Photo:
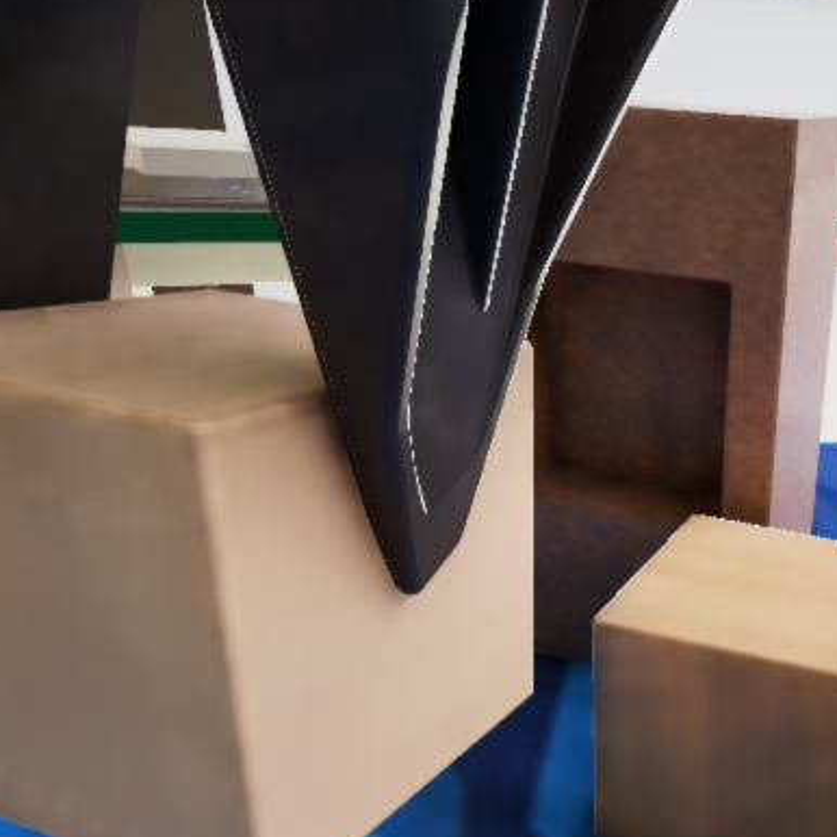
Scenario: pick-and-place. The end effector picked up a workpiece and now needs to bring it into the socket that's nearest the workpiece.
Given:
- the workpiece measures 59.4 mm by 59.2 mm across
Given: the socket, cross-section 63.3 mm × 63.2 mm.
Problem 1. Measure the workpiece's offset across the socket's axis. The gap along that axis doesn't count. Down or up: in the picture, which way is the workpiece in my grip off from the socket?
up

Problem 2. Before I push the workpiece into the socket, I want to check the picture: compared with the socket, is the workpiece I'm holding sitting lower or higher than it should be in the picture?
higher

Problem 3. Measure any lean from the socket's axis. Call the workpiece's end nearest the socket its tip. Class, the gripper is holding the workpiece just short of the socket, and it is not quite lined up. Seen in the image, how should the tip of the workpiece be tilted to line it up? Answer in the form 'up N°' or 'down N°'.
up 4°

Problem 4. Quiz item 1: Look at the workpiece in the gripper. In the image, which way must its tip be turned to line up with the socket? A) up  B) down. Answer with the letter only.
A

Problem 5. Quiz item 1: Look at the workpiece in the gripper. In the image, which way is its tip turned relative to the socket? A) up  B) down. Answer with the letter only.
B

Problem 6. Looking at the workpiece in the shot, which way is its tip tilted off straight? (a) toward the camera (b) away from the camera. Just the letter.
b

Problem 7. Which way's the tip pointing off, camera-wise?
Away from the camera.

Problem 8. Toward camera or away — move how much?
9 mm away from the camera.

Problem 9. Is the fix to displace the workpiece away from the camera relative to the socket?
Yes

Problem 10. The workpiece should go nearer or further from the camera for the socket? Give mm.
Further, 9 mm.
